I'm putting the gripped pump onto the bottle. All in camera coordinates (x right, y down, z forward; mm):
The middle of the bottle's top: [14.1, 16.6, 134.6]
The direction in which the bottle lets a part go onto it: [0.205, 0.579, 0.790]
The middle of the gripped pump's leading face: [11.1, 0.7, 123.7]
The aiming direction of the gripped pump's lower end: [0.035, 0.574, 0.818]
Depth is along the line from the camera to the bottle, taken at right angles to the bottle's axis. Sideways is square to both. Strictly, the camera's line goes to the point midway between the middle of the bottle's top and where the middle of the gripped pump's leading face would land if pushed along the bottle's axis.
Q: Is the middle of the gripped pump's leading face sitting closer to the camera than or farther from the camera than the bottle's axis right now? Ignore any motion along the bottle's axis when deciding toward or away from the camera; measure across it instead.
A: farther
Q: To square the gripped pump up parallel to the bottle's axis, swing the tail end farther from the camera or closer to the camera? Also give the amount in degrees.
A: farther, 3°
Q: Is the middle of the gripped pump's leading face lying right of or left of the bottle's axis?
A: right
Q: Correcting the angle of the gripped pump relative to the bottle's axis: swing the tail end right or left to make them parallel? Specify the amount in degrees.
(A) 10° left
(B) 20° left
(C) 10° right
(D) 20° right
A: A
